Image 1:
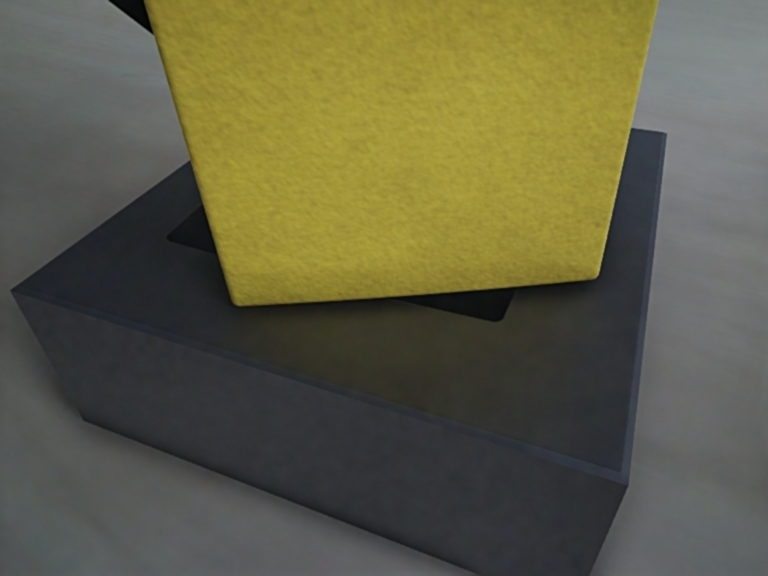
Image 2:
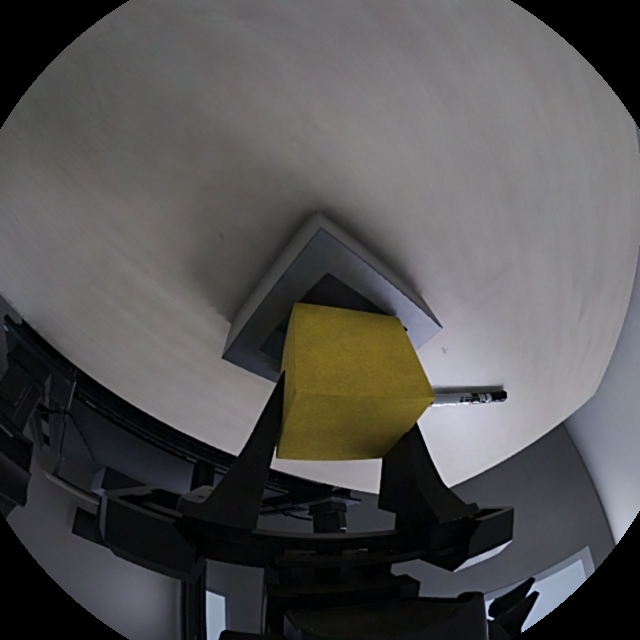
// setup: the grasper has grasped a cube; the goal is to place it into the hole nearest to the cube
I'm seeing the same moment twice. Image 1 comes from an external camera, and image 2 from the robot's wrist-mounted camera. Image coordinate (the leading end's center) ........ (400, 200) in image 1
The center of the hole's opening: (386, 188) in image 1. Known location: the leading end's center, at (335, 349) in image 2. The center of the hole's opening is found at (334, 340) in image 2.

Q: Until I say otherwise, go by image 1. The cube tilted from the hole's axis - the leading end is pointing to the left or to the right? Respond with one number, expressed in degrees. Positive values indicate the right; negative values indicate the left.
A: 1

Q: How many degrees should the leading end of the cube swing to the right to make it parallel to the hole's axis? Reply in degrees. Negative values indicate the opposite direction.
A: -1

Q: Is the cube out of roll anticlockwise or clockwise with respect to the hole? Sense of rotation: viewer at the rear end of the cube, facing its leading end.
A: anticlockwise

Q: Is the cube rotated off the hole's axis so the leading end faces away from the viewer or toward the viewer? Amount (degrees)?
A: 0°

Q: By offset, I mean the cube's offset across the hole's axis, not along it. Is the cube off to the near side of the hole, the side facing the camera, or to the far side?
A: near

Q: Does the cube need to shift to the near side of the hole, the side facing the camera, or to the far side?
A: far
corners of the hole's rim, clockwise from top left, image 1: (158, 240), (318, 107), (572, 145), (505, 327)
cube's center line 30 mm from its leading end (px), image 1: (396, 48)
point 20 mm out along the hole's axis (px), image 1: (384, 96)
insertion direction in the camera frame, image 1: [0.03, 0.77, 0.64]
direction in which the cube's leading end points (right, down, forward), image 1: [0.04, 0.77, 0.64]
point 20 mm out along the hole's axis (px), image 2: (338, 365)
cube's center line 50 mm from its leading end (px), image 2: (346, 420)
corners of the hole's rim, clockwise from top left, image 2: (325, 269), (409, 330), (339, 388), (257, 350)
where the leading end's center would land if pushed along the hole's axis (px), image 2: (335, 348)
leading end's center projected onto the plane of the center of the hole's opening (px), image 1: (400, 203)
